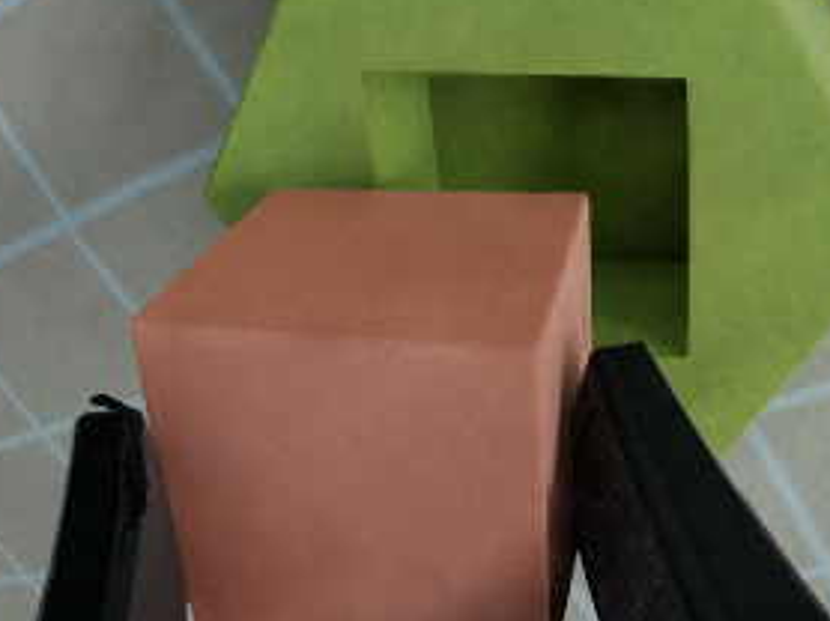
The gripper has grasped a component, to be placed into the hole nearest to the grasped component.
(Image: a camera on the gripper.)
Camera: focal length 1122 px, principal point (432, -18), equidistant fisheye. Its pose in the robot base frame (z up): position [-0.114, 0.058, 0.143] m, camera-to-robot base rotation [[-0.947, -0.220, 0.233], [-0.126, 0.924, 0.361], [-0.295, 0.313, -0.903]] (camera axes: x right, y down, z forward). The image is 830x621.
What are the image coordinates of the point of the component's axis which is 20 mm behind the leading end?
(389, 427)
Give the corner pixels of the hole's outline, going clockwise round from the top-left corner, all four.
(360, 70), (687, 75), (688, 359), (398, 337)
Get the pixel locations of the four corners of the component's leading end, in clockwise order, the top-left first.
(273, 185), (588, 189), (595, 471), (308, 452)
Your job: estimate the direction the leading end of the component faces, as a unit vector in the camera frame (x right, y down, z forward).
[0.23, -0.16, 0.96]
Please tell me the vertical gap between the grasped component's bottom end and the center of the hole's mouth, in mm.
8.9 mm
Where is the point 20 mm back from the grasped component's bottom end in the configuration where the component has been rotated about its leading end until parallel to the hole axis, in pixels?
(377, 450)
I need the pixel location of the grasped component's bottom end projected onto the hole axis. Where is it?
(511, 263)
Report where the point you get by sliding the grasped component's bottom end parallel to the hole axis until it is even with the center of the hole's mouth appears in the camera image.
(459, 291)
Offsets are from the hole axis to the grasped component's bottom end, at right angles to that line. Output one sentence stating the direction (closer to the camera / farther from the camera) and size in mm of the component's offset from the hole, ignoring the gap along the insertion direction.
The component is 13.2 mm farther from the camera.
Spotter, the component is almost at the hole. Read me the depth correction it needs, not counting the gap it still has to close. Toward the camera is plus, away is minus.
+13.2 mm
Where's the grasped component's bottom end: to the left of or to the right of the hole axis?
left
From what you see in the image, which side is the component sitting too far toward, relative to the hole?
The left
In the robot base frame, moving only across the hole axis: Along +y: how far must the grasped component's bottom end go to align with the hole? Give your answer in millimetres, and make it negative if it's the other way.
-12.2
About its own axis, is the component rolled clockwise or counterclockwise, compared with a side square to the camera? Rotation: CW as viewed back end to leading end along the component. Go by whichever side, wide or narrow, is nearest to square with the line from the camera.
counterclockwise
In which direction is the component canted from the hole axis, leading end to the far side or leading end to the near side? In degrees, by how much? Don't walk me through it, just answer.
far side, 10 degrees
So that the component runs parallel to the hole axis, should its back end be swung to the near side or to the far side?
far side
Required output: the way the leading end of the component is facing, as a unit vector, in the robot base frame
[0.04, 0.17, -0.99]
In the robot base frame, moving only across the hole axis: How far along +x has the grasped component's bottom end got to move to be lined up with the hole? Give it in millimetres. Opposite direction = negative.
-6.5
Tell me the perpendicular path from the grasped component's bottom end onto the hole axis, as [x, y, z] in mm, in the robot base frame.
[-6.5, -12.2, 0.0]
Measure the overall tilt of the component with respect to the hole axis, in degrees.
10 degrees
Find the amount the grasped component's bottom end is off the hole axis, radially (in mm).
13.8 mm
